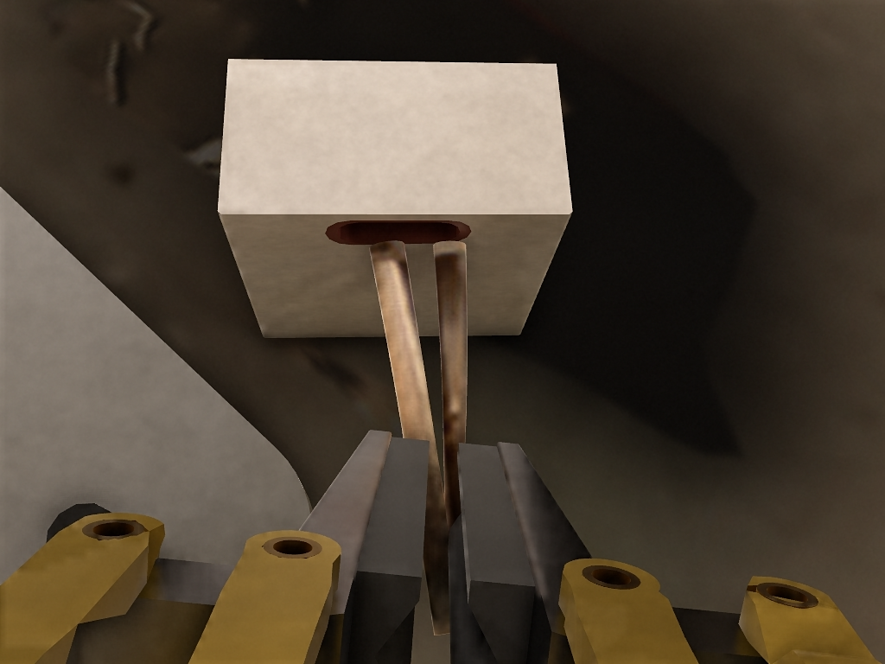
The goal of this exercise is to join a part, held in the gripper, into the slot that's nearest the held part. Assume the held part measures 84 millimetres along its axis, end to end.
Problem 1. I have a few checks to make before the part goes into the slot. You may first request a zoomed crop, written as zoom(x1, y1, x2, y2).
zoom(300, 110, 820, 630)
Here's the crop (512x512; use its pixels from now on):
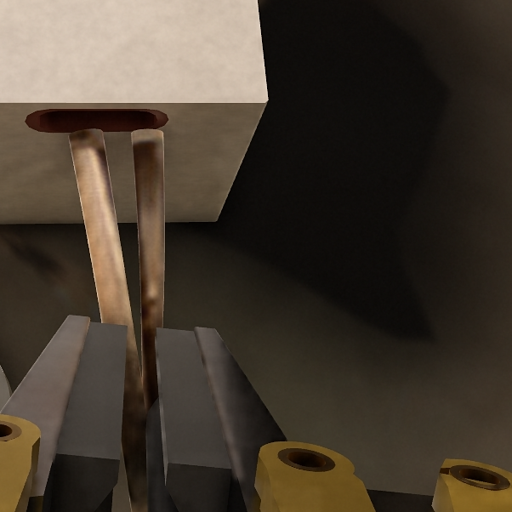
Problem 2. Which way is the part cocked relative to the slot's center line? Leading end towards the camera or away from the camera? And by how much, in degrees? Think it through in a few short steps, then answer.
If it were straight, the part would be seen about 62° from end-on
It's seen about 60° from end-on
Its back end leans 62 - 60 = 2° towards the camera, so its leading end points away from the camera
So: away, 2 degrees
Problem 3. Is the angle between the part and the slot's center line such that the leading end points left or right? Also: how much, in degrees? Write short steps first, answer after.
Leading end at (115, 130)
50 mm back along its center line: (137, 340)
If it were straight, that would be at (122, 343)
The difference has a component of 15.7 px right
At about 4.8 px/mm, that's 15.7 / 4.8 = 3.3 mm
Its back end leans asin(3.3 / 50) = 4° that way, so its leading end points left
So: left, 4 degrees
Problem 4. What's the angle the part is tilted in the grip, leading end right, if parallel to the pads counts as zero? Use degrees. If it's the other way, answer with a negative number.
-11
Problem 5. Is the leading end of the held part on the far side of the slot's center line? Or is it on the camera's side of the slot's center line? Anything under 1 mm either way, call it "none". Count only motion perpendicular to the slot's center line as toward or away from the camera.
far side
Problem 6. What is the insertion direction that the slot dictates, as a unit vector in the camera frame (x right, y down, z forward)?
[-0.04, -0.93, 0.37]
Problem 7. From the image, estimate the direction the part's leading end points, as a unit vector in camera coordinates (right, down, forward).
[-0.10, -0.91, 0.40]
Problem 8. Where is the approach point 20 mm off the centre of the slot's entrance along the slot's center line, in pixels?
(98, 201)
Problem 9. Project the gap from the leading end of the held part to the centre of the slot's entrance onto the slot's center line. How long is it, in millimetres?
1.6 mm
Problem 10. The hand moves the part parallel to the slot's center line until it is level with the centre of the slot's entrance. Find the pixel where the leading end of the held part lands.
(115, 124)
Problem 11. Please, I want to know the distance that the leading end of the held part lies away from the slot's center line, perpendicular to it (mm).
4.6 mm
